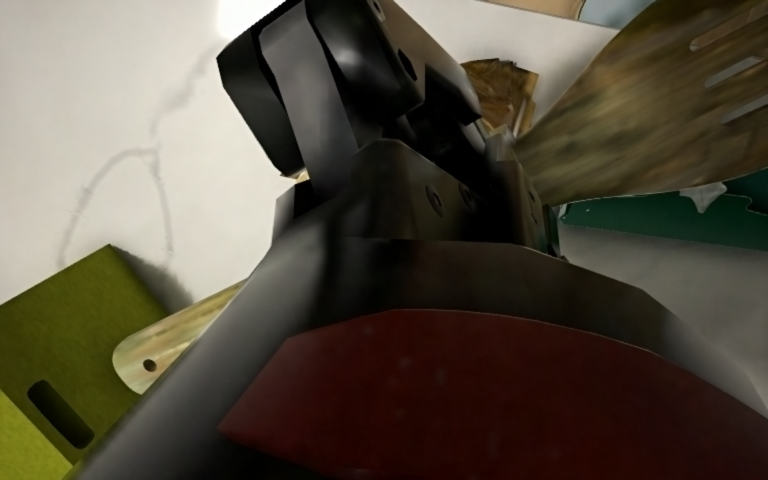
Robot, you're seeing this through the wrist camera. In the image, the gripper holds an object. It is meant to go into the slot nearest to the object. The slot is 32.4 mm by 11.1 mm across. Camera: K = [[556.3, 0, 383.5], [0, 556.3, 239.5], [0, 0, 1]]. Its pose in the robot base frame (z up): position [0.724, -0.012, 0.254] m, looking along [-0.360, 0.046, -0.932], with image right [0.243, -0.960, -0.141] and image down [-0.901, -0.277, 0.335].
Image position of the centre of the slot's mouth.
(61, 415)
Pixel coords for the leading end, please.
(124, 376)
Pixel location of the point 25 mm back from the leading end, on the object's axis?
(166, 355)
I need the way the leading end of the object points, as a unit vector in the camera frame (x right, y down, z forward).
[-0.85, 0.43, 0.31]
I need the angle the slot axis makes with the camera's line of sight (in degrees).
39
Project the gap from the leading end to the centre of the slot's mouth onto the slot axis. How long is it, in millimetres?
15.6 mm
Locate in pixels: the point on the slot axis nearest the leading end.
(86, 399)
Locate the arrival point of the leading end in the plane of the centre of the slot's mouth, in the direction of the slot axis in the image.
(100, 391)
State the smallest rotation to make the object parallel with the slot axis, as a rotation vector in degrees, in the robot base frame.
[1, 1, 5]
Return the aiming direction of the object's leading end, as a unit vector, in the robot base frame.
[-0.70, 0.71, -0.02]
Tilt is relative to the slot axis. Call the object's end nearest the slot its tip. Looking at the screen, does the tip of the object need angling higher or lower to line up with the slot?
Lower
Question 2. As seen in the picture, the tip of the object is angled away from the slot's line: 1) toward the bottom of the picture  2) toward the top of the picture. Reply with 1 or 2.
2
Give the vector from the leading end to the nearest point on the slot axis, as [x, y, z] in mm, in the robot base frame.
[2.6, 3.0, 21.2]
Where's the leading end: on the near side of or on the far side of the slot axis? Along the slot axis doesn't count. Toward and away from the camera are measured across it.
far side
